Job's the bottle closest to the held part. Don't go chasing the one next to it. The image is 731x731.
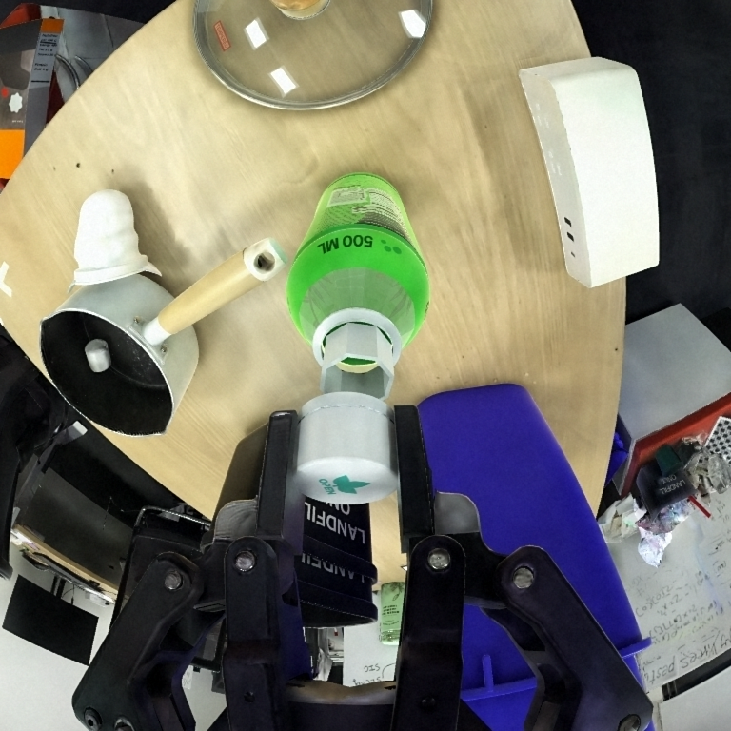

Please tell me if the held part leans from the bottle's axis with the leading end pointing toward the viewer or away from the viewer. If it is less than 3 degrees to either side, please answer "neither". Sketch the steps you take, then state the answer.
If it were straight, the held part would be seen about 48° from end-on
It's seen about 56° from end-on
Its back end leans 56 - 48 = 8° away from the viewer, so its leading end points toward the viewer
So: toward
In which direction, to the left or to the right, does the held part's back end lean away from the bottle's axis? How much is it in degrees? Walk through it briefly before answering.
Leading end at [347, 422]
20 mm back along its center line: [345, 483]
If it were straight, that would be at [344, 478]
The difference has a component of 1.1 px to the right
At about 3.76 px/mm, that's 1.1 / 3.76 = 0.3 mm
Its back end leans asin(0.3 / 20) = 1° that way, so its leading end points to the left
So: right, 1 degree
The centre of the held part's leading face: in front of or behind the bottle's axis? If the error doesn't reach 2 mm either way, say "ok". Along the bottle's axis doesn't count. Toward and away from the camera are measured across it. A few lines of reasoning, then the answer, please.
Leading end at [347, 422], bottle at [356, 383]
Gap along the axis ≈ 13.9 mm
Pushed straight on, it lands at [348, 390]
Its miss has a component of 7.6 px away from the viewer
Scale that way ≈ 2.26 px/mm
Offset = 7.6 / 2.26 = 3.4 mm
So: behind
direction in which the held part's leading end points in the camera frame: [-0.01, -0.73, 0.68]
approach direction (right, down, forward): [0.00, -0.64, 0.77]
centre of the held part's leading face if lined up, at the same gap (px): [355, 415]
